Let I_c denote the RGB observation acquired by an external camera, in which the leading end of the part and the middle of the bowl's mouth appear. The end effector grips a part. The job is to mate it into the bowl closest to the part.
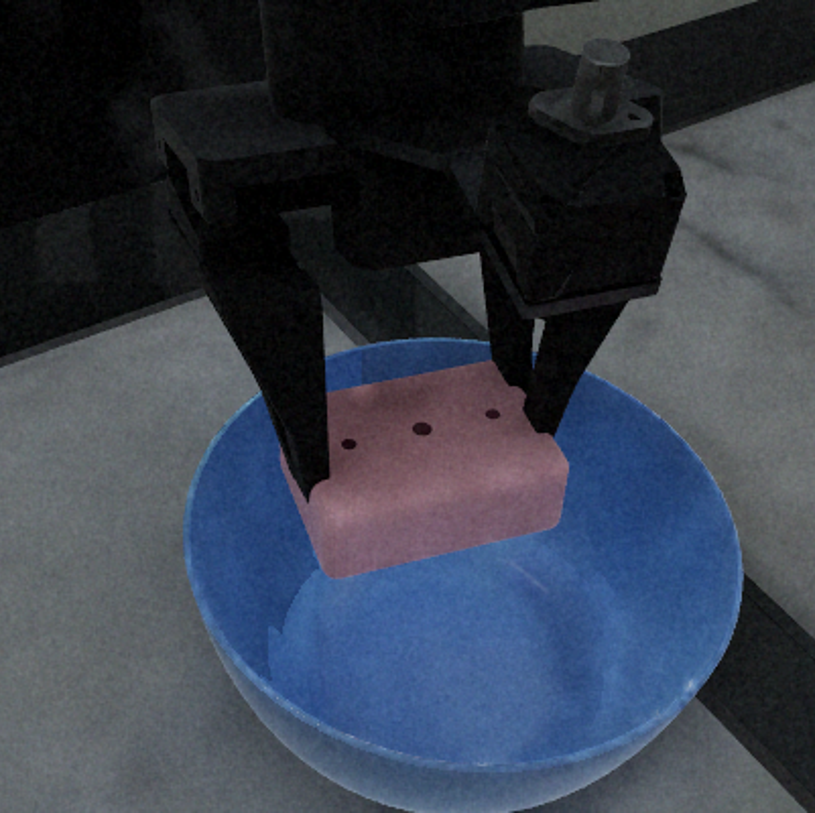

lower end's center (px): (417, 498)
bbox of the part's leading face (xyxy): [281, 422, 559, 585]
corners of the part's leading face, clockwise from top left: (281, 467), (495, 422), (559, 530), (328, 585)
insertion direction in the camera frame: [-0.07, 0.71, 0.70]
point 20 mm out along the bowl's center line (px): (472, 470)

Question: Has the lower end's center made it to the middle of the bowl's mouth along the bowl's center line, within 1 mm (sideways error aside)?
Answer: no

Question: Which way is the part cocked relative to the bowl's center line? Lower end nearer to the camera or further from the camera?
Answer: nearer

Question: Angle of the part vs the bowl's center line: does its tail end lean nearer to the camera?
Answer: no

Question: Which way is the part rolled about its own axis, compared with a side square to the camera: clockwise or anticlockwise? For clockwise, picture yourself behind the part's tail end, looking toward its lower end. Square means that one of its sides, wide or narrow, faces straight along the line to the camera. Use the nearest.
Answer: anticlockwise

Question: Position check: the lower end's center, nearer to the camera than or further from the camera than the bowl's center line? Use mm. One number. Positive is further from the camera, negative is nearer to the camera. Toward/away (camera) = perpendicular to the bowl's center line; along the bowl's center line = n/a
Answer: -2.9

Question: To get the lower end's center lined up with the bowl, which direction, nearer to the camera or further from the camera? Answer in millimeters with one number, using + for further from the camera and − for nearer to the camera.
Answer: 2.9
